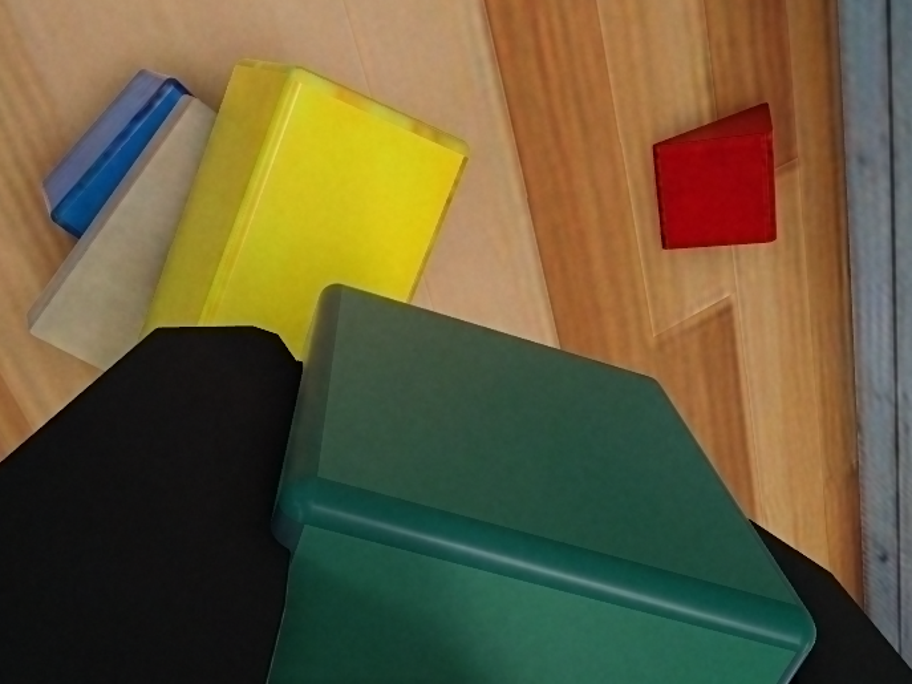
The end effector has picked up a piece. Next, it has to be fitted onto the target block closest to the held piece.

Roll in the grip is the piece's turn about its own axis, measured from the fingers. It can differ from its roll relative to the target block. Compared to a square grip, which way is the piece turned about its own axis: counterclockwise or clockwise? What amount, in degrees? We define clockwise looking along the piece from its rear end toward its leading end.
counterclockwise, 3°

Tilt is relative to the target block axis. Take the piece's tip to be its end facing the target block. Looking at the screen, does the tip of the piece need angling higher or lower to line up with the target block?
Lower

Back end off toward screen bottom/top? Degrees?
Toward screen bottom, 3°

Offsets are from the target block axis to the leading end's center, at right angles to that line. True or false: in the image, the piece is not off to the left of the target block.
False

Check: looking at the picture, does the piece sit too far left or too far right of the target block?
Too far left

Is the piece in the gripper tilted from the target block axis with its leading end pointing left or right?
right

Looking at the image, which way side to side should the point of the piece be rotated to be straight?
Left

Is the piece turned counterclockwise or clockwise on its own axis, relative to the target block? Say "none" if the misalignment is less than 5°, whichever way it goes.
counterclockwise

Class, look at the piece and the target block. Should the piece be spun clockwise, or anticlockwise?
clockwise

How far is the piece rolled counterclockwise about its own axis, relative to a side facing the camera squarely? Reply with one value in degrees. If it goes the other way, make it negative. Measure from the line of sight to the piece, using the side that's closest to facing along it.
-24

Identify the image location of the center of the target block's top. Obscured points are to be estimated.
[311, 321]

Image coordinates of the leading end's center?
[440, 469]

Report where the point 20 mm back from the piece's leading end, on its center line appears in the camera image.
[458, 637]

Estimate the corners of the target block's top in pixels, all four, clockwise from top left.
[296, 63], [477, 146], [323, 534], [133, 507]

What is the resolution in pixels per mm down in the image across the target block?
7.1

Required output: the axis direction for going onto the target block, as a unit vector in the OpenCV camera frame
[-0.43, -0.28, 0.86]

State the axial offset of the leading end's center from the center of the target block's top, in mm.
42.6 mm

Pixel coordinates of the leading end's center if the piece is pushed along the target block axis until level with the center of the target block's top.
[289, 321]
